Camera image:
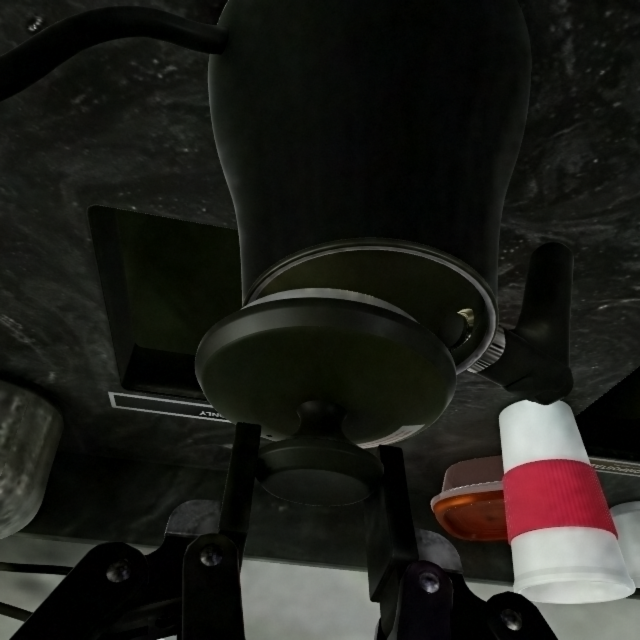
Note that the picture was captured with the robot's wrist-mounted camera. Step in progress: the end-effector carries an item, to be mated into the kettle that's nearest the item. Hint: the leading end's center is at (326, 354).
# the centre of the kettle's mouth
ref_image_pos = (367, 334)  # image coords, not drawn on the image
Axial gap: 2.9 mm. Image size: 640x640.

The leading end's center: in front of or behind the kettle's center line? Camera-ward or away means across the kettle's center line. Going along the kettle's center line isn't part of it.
behind

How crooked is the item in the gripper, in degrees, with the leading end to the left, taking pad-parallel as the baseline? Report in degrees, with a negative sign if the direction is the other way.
0

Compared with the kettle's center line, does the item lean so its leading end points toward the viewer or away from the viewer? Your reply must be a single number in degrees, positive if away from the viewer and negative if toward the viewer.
-1

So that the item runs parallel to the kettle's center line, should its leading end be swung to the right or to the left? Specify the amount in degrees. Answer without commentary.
left, 1°

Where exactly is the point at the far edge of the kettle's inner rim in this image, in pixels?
(363, 394)

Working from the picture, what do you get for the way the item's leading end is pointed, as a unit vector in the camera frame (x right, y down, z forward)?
[0.07, -0.80, 0.60]

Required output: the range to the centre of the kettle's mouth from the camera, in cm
17.3 cm

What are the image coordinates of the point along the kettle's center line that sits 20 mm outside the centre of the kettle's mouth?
(367, 388)

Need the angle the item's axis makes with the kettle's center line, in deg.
2°
